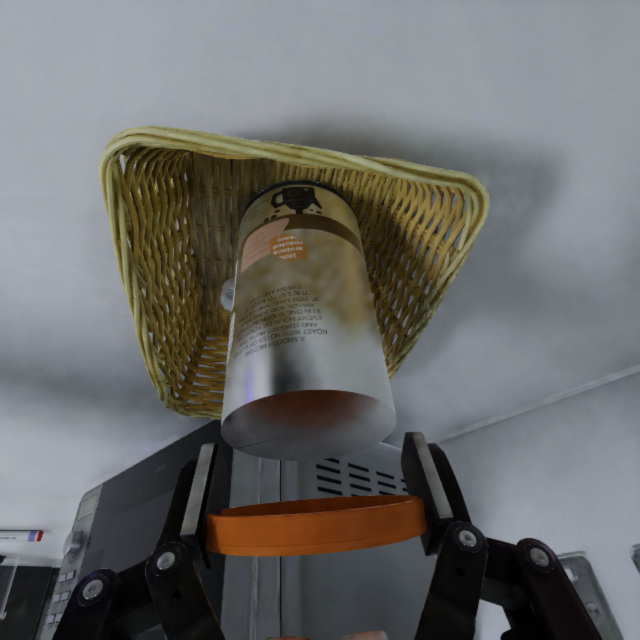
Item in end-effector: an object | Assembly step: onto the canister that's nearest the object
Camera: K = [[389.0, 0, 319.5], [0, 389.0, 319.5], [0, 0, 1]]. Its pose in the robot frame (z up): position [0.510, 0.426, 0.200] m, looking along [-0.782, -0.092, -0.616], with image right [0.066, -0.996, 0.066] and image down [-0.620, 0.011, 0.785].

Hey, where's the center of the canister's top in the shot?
[309, 431]
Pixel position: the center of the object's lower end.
[315, 504]
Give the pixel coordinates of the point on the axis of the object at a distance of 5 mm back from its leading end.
[316, 519]
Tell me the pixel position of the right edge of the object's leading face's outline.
[418, 495]
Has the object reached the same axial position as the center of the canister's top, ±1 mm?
No
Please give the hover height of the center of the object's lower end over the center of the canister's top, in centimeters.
2.90
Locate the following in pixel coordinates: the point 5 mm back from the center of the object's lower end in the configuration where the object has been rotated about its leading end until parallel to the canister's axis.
[316, 519]
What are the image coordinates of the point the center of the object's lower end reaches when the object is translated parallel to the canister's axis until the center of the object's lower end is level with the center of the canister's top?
[311, 427]
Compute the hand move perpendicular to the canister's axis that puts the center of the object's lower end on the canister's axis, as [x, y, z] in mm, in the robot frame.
[-3.7, 0.5, 0.0]
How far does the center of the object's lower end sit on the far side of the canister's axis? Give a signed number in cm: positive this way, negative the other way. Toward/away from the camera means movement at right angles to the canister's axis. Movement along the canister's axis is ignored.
-0.36
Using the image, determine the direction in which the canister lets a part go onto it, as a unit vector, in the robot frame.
[0.00, 0.00, -1.00]
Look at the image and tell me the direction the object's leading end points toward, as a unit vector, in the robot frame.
[0.28, 0.02, -0.96]
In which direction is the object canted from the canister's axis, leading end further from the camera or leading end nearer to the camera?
Nearer
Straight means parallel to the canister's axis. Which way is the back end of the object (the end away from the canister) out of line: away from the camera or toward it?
Away from the camera
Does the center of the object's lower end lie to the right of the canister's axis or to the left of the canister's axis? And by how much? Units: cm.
0.07 cm right
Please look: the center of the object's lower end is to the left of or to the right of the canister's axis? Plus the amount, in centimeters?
0.07 cm right
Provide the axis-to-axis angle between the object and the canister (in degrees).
16
